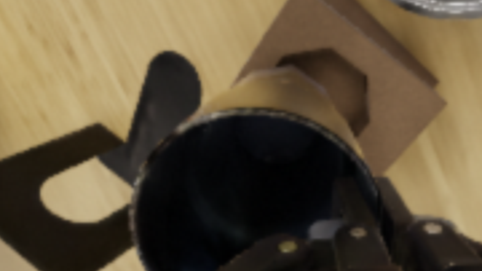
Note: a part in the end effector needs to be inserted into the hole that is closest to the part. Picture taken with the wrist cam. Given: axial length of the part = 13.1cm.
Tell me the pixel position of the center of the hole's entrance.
(313, 107)
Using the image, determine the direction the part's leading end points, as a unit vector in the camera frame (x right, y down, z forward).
[0.10, -0.48, 0.87]
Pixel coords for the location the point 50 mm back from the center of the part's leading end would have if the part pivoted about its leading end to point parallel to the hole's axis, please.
(274, 148)
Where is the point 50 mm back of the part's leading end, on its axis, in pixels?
(273, 148)
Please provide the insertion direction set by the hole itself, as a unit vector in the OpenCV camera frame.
[0.09, -0.48, 0.87]
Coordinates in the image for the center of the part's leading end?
(279, 117)
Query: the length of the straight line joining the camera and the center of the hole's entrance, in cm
27.4 cm
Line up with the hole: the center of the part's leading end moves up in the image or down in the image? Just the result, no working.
Up
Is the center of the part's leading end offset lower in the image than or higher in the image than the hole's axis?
Lower
